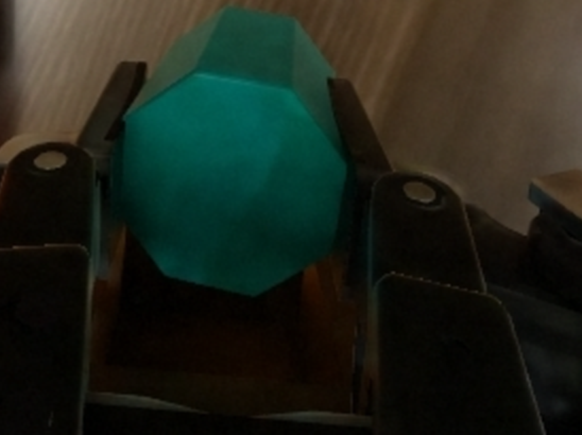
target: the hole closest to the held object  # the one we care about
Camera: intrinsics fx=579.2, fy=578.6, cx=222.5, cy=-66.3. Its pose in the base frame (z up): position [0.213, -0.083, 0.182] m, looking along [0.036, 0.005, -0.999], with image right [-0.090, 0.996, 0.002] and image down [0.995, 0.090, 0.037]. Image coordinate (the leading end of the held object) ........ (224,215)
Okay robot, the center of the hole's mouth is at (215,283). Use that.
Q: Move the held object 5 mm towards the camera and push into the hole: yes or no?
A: No. Tilt the held object's back end 3° left and 7° away from the camera, pivoting on its leading end. Twist it 7° counterclockwise, as seen from its back end. Then make that move, and push it straight in.
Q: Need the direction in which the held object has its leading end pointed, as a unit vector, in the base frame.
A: [0.99, -0.05, -0.13]
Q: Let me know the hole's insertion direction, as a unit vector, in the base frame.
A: [1.00, 0.00, 0.00]
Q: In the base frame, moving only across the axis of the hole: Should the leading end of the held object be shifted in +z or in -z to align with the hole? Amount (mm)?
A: +z, 5 mm
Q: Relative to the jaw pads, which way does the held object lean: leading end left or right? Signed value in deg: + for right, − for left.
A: -4
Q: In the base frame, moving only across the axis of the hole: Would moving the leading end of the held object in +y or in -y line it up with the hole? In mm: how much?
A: -y, 1 mm
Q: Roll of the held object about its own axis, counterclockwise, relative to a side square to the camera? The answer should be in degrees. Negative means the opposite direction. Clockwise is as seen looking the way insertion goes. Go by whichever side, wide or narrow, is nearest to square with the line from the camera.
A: -2
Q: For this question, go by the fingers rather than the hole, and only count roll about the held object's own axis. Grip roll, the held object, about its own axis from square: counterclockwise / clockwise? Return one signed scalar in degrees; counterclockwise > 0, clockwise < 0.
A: -6
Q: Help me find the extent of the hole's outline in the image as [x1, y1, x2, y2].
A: [78, 214, 346, 387]
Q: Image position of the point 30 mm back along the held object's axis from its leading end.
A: (247,75)
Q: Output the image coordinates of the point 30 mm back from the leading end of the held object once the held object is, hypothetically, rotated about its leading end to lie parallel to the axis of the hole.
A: (238,68)
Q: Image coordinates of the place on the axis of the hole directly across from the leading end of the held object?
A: (220,227)
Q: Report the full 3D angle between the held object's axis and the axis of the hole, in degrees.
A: 8°
